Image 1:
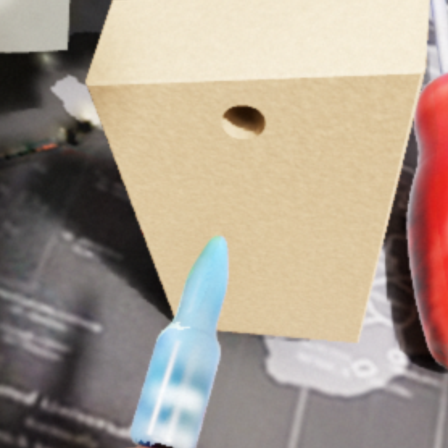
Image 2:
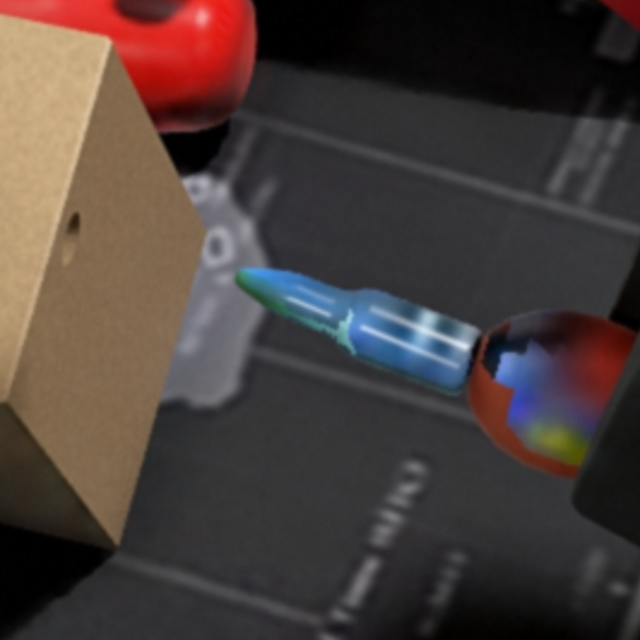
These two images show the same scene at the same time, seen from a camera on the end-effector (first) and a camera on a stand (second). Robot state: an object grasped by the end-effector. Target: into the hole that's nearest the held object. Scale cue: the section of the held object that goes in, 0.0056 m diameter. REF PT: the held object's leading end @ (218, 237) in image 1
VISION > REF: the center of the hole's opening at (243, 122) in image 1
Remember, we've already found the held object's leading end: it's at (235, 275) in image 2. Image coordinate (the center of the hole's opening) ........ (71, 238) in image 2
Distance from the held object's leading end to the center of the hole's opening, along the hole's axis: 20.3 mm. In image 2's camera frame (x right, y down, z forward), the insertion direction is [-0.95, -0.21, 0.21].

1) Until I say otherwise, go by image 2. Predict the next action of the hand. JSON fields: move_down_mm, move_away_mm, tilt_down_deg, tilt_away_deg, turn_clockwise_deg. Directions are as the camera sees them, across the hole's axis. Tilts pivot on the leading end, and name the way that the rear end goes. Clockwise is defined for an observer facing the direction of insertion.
{"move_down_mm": 0.0, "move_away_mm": 0.3, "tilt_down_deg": -5, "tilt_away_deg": -8, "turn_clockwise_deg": 0}
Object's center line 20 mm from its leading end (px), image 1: (187, 381)
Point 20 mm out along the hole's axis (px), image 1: (220, 237)
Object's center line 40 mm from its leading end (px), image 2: (565, 381)
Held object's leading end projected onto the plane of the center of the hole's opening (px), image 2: (70, 239)
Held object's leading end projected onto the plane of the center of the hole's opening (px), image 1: (242, 121)

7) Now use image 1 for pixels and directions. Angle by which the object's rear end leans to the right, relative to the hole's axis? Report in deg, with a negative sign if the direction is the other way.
-1

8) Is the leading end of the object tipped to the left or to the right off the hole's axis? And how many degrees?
Right, 1 degree
